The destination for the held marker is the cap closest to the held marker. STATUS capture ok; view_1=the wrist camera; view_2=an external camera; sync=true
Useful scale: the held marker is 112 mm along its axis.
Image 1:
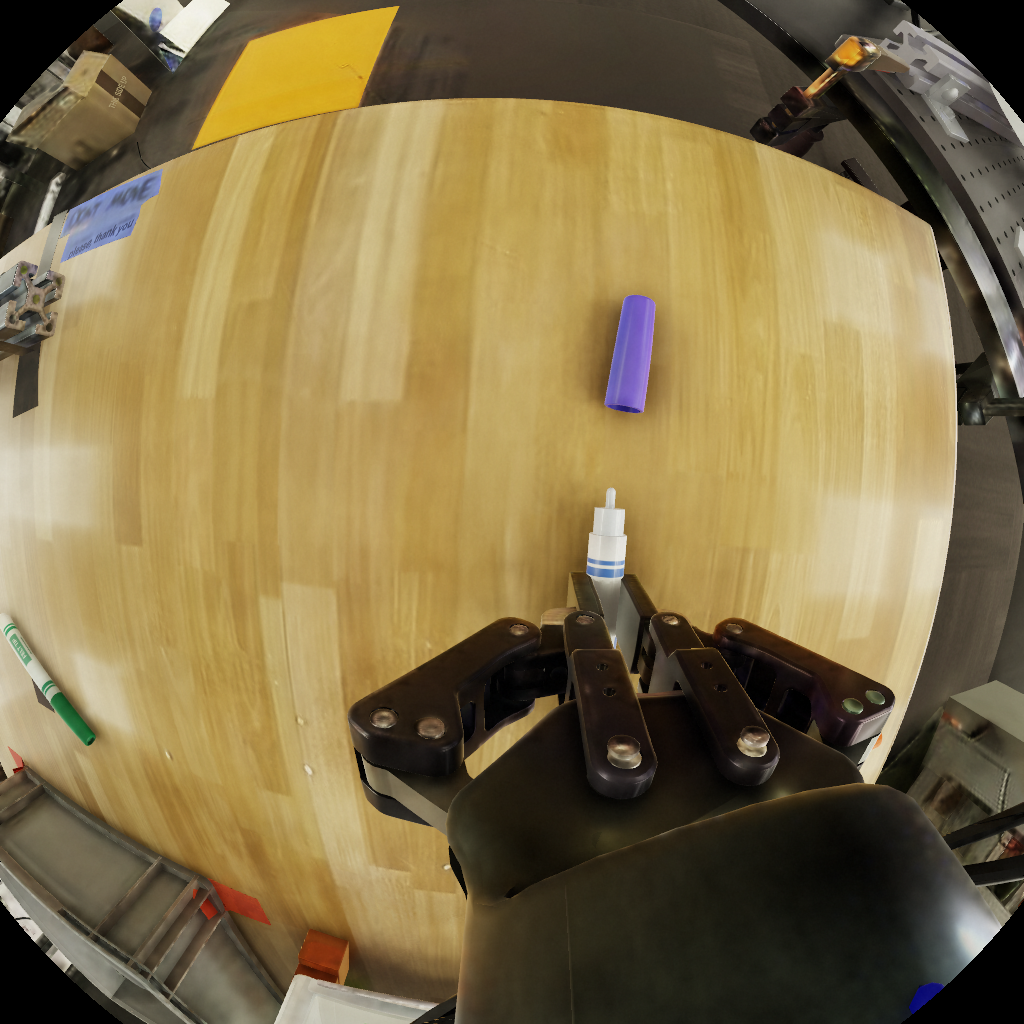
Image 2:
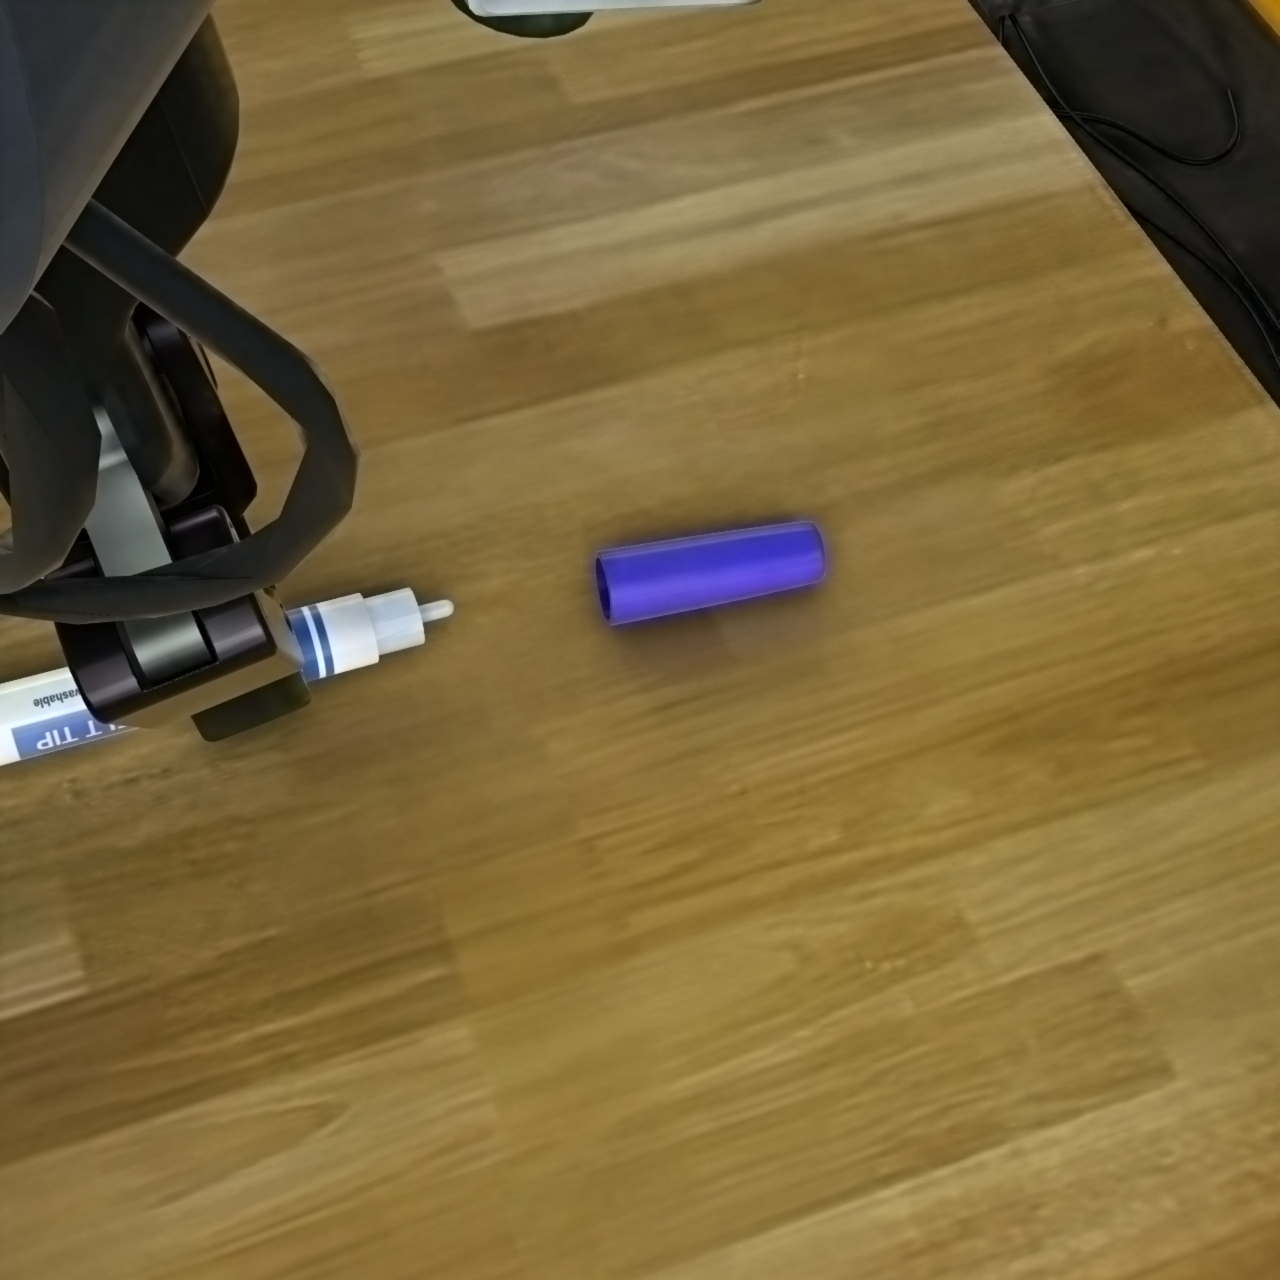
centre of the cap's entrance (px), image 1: (623, 408)
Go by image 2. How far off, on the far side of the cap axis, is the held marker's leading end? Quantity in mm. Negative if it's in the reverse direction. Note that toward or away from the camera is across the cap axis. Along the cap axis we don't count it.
-2.3
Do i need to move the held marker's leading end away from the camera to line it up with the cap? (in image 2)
yes
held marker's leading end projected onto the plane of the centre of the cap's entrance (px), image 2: (603, 579)
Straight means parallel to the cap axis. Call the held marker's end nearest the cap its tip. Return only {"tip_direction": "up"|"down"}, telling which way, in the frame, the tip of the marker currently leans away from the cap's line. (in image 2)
{"tip_direction": "up"}
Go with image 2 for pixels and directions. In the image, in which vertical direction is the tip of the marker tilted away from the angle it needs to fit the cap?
Up
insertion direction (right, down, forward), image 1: [0.18, -0.98, -0.11]
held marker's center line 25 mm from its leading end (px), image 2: (330, 638)
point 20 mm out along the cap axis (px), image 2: (504, 605)
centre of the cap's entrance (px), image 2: (603, 588)
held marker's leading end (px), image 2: (453, 605)
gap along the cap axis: 30.2 mm
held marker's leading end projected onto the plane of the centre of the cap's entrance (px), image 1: (625, 407)
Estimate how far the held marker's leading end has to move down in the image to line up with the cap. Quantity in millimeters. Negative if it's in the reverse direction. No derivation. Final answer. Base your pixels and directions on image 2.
1.8
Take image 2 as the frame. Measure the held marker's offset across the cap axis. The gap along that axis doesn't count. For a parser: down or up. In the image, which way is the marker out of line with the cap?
up
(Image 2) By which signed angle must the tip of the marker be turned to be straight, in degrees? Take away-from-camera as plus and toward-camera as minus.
-6°
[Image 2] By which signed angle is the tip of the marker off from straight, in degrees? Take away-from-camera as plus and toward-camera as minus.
+6°
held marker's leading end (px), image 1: (611, 487)
